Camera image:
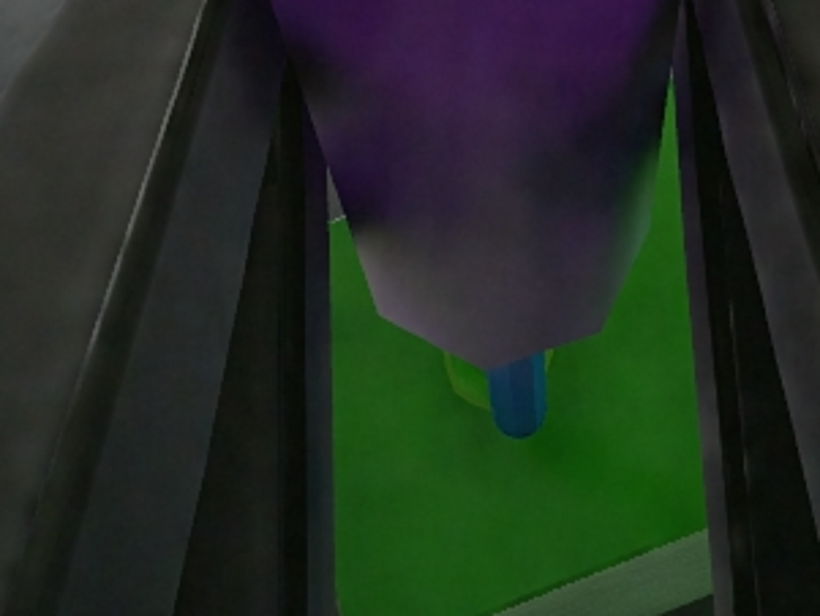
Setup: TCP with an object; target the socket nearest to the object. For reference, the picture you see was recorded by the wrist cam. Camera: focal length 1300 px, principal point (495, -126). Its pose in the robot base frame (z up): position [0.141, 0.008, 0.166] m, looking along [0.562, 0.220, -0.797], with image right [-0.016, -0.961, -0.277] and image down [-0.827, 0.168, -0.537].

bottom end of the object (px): (519, 416)
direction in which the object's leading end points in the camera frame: [0.04, 0.60, 0.80]
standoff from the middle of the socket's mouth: 2 mm
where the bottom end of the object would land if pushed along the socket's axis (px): (524, 420)
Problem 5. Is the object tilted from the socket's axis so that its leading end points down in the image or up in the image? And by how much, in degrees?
down, 3.1 degrees
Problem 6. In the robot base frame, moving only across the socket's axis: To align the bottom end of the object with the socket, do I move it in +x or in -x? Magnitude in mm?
+x, 7 mm
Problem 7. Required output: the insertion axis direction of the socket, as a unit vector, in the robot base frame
[0.00, 0.00, -1.00]
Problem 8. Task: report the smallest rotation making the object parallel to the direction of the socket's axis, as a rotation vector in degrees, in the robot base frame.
[-14, -3, 0]
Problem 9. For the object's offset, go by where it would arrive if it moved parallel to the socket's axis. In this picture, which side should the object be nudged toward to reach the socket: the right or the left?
It should be nudged toward the left.
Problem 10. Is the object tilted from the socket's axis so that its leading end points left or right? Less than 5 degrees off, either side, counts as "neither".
left
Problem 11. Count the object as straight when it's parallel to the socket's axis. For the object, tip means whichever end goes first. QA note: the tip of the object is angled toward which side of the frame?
Left
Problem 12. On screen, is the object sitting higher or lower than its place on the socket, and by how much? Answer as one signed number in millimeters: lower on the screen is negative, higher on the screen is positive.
-7 mm
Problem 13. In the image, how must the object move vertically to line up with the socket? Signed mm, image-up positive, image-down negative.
+7 mm
